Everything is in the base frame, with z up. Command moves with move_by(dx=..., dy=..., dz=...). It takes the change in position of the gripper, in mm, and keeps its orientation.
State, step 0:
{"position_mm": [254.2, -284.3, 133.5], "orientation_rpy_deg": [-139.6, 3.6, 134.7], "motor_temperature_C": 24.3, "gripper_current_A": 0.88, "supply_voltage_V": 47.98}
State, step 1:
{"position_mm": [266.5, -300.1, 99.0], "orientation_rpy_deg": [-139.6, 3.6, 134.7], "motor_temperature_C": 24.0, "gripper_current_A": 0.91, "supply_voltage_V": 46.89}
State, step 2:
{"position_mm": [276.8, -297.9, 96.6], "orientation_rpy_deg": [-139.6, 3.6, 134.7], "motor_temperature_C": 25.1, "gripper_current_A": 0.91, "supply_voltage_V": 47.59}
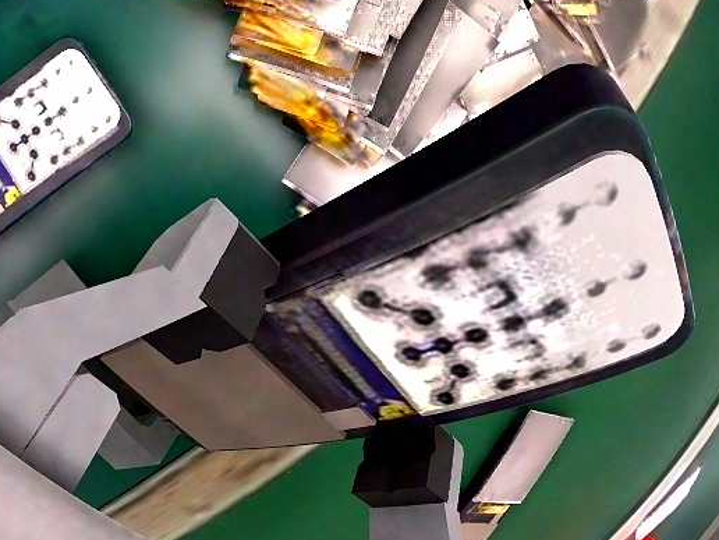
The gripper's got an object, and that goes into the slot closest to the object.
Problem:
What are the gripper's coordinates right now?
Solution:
[276.8, -297.9, 96.6]
